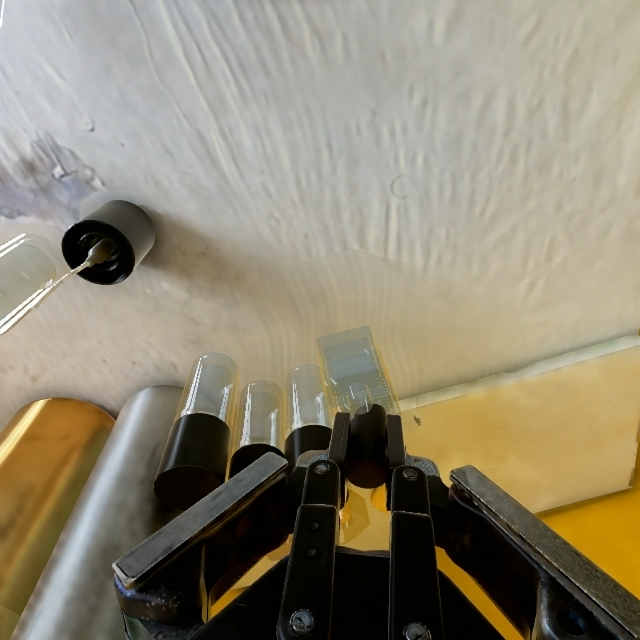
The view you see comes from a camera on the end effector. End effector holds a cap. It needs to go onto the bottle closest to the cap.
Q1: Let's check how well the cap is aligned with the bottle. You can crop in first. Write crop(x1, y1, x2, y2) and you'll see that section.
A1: crop(300, 330, 440, 470)
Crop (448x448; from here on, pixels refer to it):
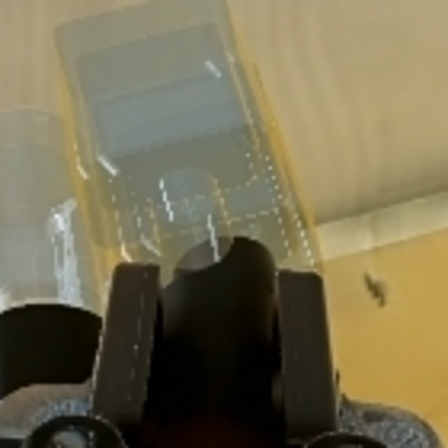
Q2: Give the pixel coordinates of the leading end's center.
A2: (216, 316)
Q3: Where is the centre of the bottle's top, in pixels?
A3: (195, 241)
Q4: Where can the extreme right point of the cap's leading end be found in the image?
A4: (278, 310)
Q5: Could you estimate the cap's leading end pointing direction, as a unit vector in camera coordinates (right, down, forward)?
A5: [0.12, -0.51, 0.85]
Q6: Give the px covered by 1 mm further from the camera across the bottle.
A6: 4.6
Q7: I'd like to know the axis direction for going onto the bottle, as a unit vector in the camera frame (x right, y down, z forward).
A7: [-0.08, -0.50, 0.86]
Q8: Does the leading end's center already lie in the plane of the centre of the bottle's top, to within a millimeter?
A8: no
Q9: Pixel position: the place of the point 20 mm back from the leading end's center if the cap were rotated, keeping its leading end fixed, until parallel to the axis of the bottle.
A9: (242, 419)
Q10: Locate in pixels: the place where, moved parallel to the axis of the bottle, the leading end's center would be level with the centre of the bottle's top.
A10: (197, 241)
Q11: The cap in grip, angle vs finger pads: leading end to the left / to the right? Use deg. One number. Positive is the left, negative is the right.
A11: 0
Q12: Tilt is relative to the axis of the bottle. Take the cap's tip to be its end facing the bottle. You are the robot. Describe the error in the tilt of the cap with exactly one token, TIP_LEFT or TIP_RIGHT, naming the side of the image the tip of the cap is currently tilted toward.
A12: TIP_RIGHT
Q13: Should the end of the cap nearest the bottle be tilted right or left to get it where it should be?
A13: left
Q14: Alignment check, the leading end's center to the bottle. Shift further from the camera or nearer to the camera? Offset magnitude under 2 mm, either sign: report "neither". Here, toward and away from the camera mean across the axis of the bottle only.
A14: neither
